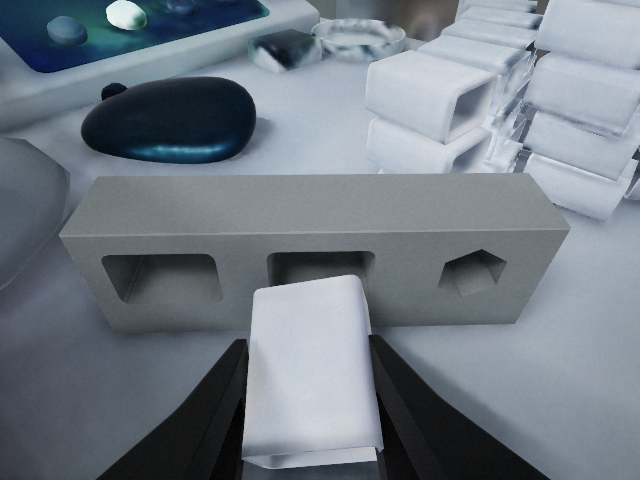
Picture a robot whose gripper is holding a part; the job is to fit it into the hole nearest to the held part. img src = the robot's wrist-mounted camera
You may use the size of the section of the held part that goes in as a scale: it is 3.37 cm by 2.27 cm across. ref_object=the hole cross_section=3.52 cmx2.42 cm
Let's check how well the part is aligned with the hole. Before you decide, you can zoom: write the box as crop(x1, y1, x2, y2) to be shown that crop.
crop(180, 100, 560, 480)
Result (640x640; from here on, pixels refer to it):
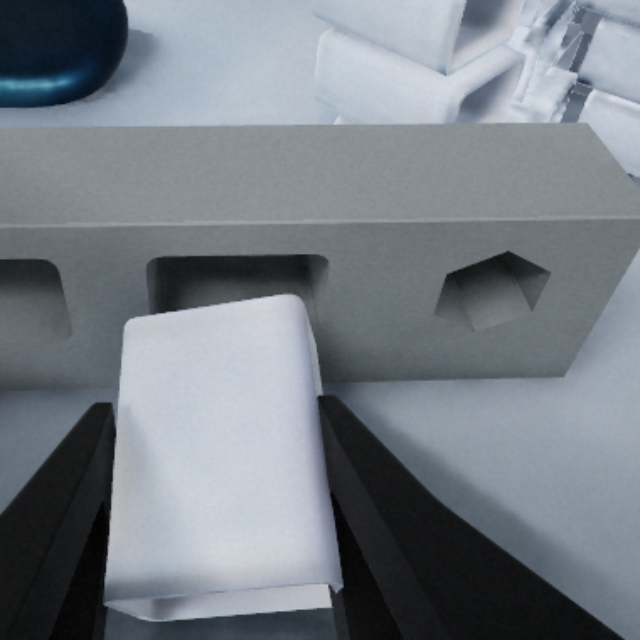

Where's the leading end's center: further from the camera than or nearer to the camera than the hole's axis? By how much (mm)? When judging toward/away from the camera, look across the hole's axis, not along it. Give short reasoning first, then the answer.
Leading end at (223, 332), hole at (237, 298)
Gap along the axis ≈ 8.1 mm
Pushed straight in, it lands at (222, 300)
Its miss has a component of 1.2 px further from the camera
Scale that way ≈ 3.37 px/mm
Offset = 1.2 / 3.37 = 0.4 mm
=> 0.4 mm further

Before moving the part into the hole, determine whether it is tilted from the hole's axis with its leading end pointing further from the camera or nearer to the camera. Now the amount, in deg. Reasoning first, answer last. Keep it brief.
Leading end at (223, 332)
30 mm back along its center line: (229, 495)
If it were straight, that would be at (228, 481)
The difference has a component of 16.5 px further from the camera
At about 3.0 px/mm, that's 16.5 / 3.0 = 5.5 mm
Its back end leans asin(5.5 / 30) = 11° that way, so its leading end points nearer to the camera
=> 11° nearer

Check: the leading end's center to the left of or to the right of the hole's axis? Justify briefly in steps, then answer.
Leading end at (223, 332), hole at (237, 298)
Gap along the axis ≈ 8.1 mm
Pushed straight in, it lands at (222, 300)
Its miss has a component of 15.4 px to the left
Scale that way ≈ 5.02 px/mm
Offset = 15.4 / 5.02 = 3.1 mm
=> Left

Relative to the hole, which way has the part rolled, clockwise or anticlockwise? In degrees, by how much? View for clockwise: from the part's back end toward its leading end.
14° anticlockwise

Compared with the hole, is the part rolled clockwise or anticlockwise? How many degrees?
14° anticlockwise

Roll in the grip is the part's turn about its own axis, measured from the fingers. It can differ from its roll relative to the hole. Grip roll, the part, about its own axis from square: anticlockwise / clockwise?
Anticlockwise

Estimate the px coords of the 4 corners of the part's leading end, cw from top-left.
(119, 317), (300, 288), (317, 346), (158, 368)

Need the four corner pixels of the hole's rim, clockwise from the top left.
(144, 256), (332, 253), (319, 335), (152, 339)

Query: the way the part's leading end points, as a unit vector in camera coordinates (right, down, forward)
[-0.04, -0.80, 0.60]
